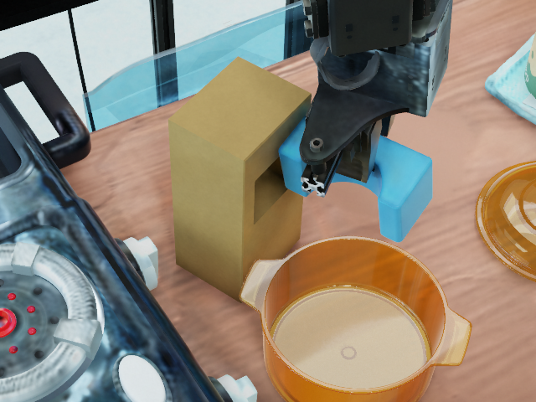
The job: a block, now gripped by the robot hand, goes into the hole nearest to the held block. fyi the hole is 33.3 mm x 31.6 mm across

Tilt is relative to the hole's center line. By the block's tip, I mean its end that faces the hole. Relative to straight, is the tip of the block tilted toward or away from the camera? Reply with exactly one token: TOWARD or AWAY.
AWAY
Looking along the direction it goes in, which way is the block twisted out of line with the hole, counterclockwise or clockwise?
It's twisted 10° counterclockwise out of line.
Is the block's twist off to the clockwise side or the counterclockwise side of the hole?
counterclockwise
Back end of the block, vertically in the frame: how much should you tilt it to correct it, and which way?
2°, down
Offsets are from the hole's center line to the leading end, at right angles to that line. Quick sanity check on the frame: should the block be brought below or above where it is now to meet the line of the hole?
Below
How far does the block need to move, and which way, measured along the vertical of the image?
20 mm toward the bottom
